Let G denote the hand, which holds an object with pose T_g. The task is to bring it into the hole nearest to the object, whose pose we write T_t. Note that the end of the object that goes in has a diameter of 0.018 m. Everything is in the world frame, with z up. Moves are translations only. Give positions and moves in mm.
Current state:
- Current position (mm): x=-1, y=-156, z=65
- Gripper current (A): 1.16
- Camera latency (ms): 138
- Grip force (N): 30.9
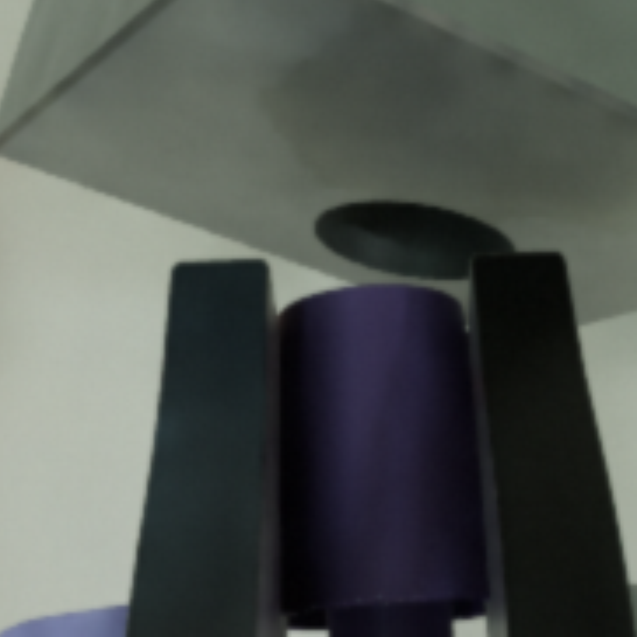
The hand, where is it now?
x=-1, y=-156, z=65
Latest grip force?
30.9 N
